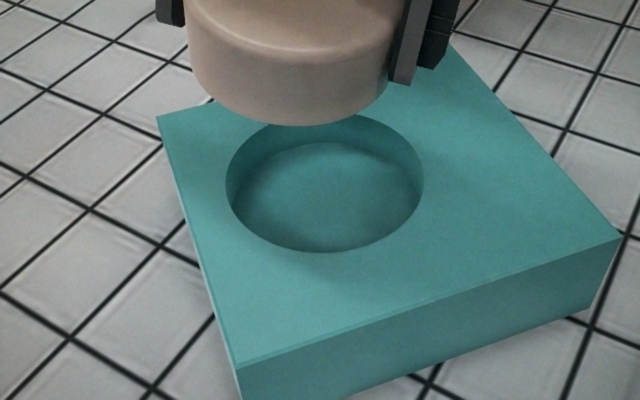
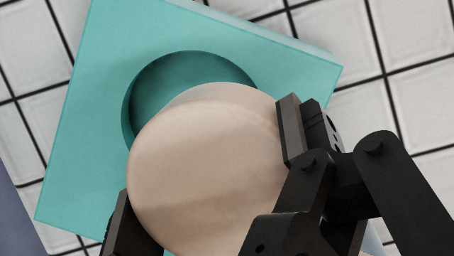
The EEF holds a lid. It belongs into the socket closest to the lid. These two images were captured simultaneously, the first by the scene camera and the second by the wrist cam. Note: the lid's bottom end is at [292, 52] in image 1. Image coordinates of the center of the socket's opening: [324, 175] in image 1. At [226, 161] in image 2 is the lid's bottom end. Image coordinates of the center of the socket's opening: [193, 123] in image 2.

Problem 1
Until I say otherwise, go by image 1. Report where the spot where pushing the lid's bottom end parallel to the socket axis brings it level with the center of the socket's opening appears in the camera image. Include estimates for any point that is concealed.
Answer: [299, 145]
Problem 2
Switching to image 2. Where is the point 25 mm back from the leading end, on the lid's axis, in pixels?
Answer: [212, 189]
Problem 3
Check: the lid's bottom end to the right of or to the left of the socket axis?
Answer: right
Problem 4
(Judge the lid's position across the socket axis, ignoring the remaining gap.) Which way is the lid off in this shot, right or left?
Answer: It's off to the right.
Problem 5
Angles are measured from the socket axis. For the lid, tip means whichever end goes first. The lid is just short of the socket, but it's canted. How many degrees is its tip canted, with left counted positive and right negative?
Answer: -8°
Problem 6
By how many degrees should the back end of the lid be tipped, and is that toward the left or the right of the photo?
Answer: 8°, toward the right.
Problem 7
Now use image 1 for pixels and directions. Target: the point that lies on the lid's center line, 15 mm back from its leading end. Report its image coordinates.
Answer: [295, 12]
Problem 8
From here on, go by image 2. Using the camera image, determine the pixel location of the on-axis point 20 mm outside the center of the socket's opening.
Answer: [188, 137]
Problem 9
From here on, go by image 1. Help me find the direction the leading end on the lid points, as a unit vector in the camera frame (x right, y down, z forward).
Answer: [-0.08, 0.60, 0.79]
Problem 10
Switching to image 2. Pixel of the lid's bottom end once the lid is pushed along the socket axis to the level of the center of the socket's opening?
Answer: [230, 130]
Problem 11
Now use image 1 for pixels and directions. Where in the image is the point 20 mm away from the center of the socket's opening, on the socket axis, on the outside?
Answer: [322, 130]
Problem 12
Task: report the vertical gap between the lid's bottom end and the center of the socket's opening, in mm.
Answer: 39.2 mm
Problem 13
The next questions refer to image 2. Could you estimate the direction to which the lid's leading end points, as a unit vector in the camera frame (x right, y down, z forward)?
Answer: [0.19, -0.32, 0.93]
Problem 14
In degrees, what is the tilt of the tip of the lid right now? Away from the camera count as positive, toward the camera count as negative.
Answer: -3°
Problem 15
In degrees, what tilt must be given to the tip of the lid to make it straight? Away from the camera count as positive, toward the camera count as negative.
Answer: +3°
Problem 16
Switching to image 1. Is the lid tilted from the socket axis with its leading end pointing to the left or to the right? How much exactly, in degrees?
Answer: left, 6°
